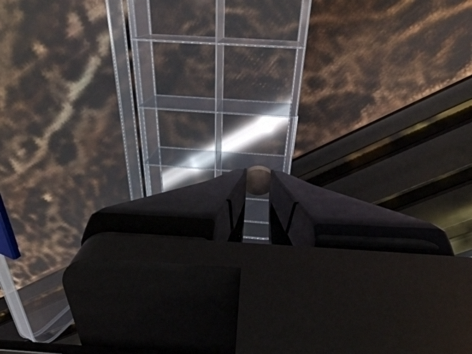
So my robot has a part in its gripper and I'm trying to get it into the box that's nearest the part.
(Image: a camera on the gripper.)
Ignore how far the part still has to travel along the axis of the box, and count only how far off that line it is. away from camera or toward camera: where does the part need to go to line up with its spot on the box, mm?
toward camera, 8.5 mm
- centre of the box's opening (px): (253, 144)
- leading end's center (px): (258, 177)
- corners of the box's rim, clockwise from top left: (216, 113), (294, 118), (287, 174), (216, 168)
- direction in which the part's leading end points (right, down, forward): [0.04, -0.57, 0.82]
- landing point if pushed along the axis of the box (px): (259, 164)
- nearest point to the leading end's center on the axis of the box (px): (251, 156)
